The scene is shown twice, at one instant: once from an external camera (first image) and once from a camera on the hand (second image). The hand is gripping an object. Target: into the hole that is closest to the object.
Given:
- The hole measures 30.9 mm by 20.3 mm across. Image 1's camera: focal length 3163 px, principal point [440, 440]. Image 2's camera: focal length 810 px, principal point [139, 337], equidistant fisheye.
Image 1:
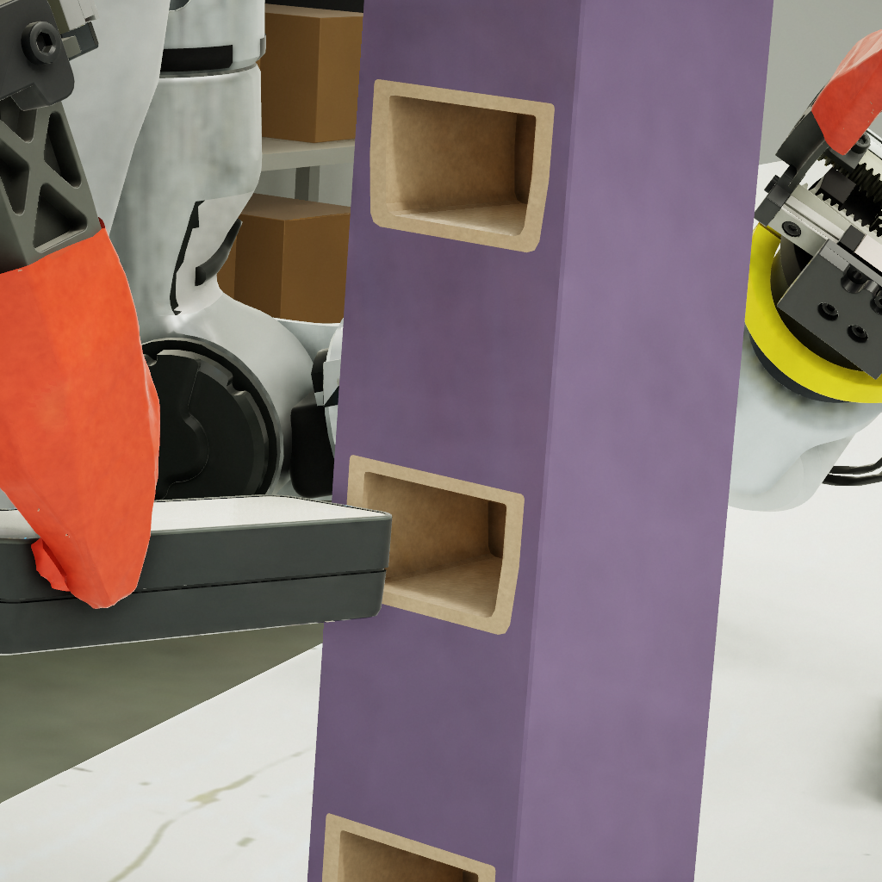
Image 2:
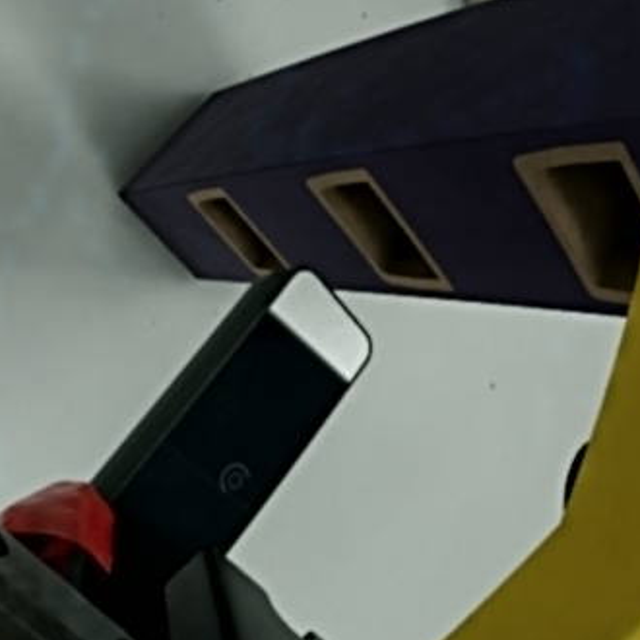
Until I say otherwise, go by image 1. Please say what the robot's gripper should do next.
Swing the object's rear end 5° toward the bottom of the picture, pivoting on its leading end. Turn it 4° clockwise, as seen from its rear end. Shift the object 2.0 mm toward the bottom of the picture. Then slide it straight in.

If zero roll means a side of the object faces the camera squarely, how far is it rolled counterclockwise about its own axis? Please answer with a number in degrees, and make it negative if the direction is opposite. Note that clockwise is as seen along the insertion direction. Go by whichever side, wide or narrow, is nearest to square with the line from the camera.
-11

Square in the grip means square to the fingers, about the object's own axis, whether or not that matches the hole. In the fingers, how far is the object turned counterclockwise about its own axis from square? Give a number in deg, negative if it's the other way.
-10
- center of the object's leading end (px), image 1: [337, 553]
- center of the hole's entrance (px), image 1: [430, 545]
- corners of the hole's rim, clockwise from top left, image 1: [364, 470], [506, 504], [498, 621], [357, 584]
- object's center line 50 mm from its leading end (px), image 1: [124, 570]
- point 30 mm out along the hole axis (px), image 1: [317, 570]
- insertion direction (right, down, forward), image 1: [0.61, -0.12, 0.78]
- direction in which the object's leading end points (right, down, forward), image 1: [0.63, -0.02, 0.78]
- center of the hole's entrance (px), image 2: [377, 232]
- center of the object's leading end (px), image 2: [321, 304]
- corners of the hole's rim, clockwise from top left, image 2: [314, 186], [367, 181], [440, 280], [386, 276]
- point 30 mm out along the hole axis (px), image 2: [303, 328]
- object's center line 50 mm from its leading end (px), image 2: [184, 481]
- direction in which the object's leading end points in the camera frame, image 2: [0.62, -0.73, 0.28]
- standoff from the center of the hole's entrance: 23.7 mm
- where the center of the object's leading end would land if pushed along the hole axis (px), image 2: [379, 229]
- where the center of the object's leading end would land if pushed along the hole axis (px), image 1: [425, 534]
